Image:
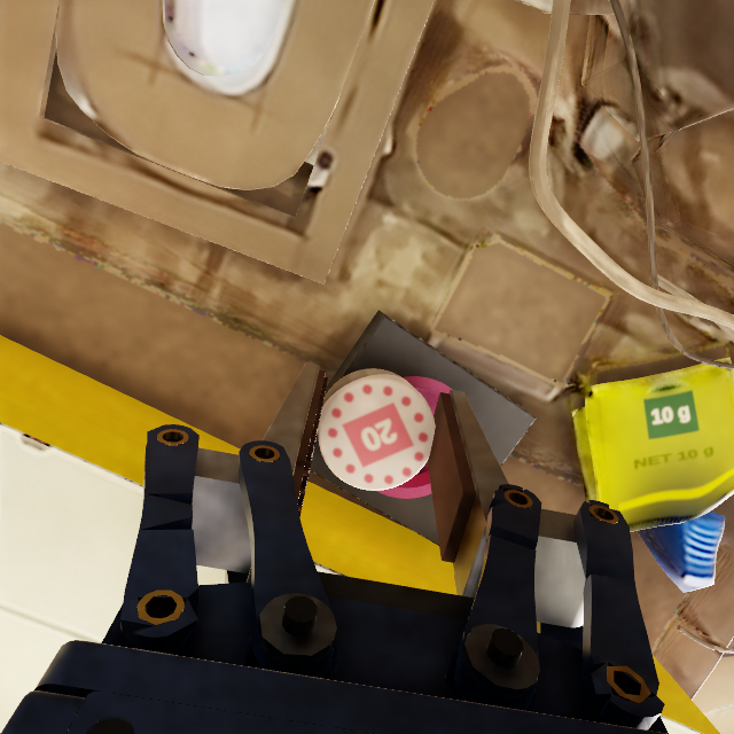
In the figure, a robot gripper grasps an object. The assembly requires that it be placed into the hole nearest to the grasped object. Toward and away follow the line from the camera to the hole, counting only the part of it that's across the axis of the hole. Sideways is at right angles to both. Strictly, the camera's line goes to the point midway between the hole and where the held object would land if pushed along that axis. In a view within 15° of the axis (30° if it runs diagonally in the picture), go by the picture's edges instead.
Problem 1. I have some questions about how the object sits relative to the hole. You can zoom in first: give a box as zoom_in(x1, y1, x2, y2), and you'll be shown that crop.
zoom_in(200, 210, 560, 570)
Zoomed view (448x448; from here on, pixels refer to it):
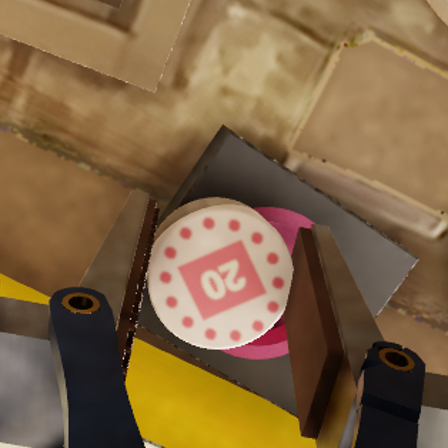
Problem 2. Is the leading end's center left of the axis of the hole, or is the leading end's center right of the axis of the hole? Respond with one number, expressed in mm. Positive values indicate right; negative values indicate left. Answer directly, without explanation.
-9.2
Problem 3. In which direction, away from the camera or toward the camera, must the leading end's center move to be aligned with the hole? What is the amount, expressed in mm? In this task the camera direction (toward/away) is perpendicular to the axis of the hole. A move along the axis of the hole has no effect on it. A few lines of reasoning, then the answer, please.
Leading end at (214, 263), hole at (263, 284)
Gap along the axis ≈ 9.1 mm
Pushed straight in, it lands at (209, 253)
Its miss has a component of 52.2 px toward the camera
Scale that way ≈ 3.43 px/mm
Offset = 52.2 / 3.43 = 15.2 mm
So: 15.2 mm away
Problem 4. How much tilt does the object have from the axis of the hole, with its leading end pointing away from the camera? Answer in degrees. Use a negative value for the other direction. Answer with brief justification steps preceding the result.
If it were straight, the object would be seen about 20° from end-on
It's seen about 16° from end-on
Its rear end leans 20 - 16 = 4° toward the camera, so its leading end points away from the camera
So: 4
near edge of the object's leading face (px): (184, 204)
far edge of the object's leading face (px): (242, 320)
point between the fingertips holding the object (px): (222, 249)
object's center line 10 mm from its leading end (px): (219, 273)
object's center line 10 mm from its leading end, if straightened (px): (219, 276)
